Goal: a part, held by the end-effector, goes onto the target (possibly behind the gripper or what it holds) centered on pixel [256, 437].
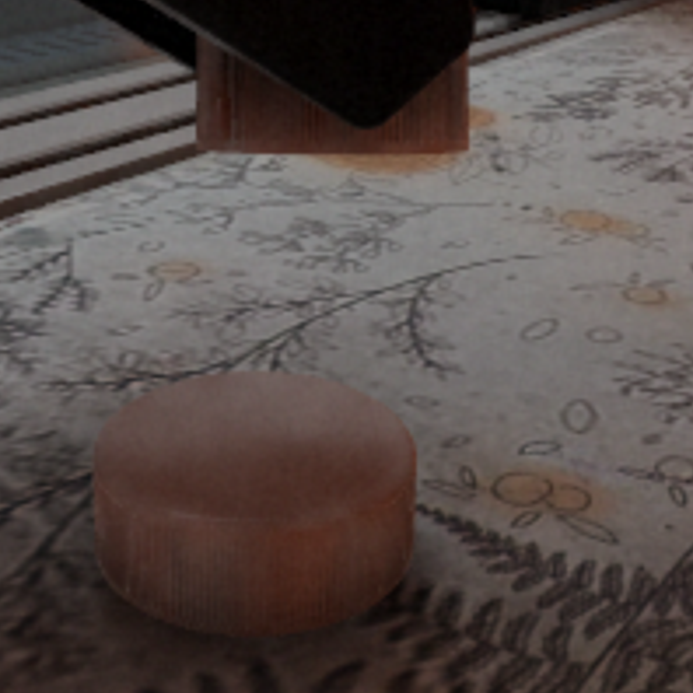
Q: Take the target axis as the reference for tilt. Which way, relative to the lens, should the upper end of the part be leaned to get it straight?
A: Toward the lens
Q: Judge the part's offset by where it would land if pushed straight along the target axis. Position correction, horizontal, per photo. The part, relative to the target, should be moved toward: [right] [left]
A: Left
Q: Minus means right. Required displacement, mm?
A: 8.2 mm
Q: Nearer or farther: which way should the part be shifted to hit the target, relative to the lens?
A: Nearer
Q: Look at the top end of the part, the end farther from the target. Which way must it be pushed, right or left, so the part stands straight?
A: Right
